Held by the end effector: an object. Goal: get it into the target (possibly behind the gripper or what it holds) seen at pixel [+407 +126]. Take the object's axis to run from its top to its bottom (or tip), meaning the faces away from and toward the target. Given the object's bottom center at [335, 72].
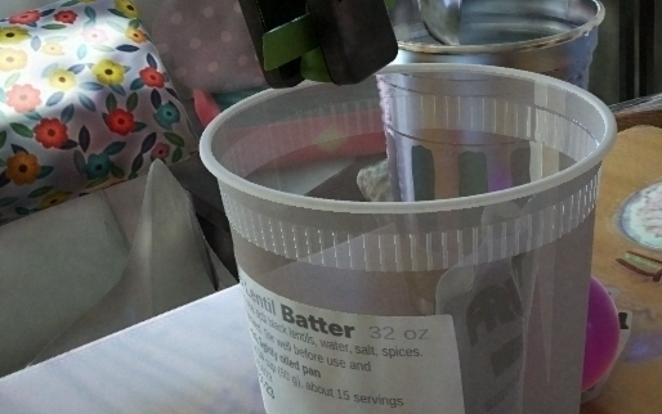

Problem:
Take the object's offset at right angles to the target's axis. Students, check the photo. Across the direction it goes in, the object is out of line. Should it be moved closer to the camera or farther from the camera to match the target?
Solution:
Farther
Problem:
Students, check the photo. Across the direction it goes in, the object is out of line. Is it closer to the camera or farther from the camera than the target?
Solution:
Closer
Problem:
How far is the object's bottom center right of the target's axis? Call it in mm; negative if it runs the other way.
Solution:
-18.3
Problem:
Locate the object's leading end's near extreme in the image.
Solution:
[335, 83]
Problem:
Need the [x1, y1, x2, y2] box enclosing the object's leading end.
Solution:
[300, 63, 370, 83]
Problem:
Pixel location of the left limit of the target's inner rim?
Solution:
[208, 138]
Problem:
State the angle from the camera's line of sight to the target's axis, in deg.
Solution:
70.3
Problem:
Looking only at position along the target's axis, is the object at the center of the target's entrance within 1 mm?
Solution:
no
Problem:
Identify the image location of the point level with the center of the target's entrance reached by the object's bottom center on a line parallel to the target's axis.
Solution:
[342, 162]
